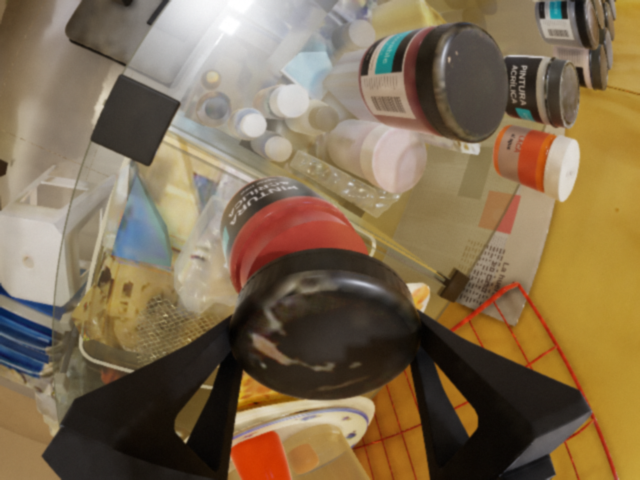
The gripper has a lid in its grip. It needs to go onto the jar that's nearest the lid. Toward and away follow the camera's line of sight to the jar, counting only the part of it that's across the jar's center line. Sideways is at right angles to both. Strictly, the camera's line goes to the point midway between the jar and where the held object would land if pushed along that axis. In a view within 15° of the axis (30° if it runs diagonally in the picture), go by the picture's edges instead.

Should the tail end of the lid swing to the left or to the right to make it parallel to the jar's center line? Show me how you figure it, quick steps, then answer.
Leading end at [325, 326]
10 mm back along its center line: [325, 345]
If it were straight, that would be at [336, 343]
The difference has a component of 10.4 px to the left
At about 2.79 px/mm, that's 10.4 / 2.79 = 3.7 mm
Its tail end leans asin(3.7 / 10) = 22° that way, so its leading end points to the right
Answer: right
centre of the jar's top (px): [312, 283]
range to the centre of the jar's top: 12.9 cm
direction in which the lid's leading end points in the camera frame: [0.00, -0.47, 0.88]

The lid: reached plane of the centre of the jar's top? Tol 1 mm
no
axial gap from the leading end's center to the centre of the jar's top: 26.2 mm
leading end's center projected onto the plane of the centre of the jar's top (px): [300, 289]
